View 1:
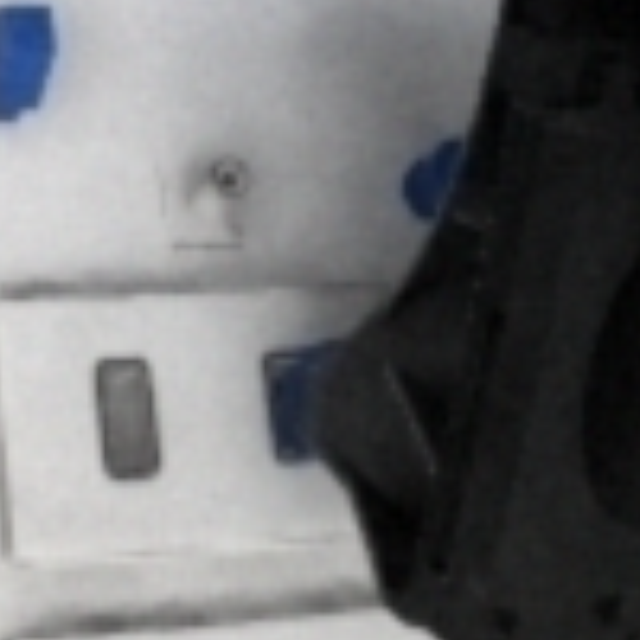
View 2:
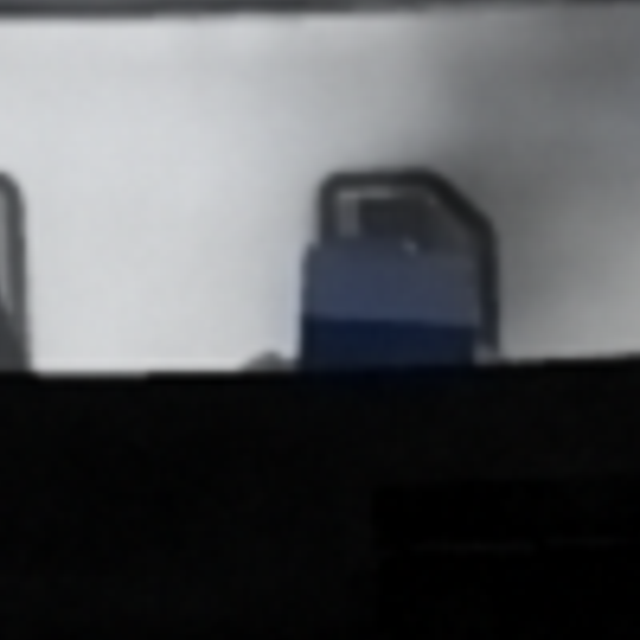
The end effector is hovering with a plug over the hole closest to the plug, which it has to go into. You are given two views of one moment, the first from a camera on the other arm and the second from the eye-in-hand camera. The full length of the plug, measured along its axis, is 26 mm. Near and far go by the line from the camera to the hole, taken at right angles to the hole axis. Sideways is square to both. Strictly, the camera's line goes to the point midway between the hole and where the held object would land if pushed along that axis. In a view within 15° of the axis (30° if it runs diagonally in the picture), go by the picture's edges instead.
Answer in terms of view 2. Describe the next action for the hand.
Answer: Swing the plug's tail end 6 degrees left and 10 degrees toward the top of the picture, pivoting on its leading end. Shift the plug 2.1 mm right and 1.5 mm toward the top of the picture. Then slide it straight in.
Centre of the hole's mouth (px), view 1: (299, 406)
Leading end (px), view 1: (295, 411)
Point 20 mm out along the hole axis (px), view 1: (343, 377)
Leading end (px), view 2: (375, 332)
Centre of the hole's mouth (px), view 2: (404, 308)
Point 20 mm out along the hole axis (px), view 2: (382, 356)
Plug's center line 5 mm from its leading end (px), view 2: (376, 354)
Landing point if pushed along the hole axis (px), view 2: (378, 326)
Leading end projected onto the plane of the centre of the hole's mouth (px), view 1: (290, 414)
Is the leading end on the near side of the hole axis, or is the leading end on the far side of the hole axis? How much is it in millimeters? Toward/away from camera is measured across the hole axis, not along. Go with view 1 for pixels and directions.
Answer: Near side, 2.6 mm
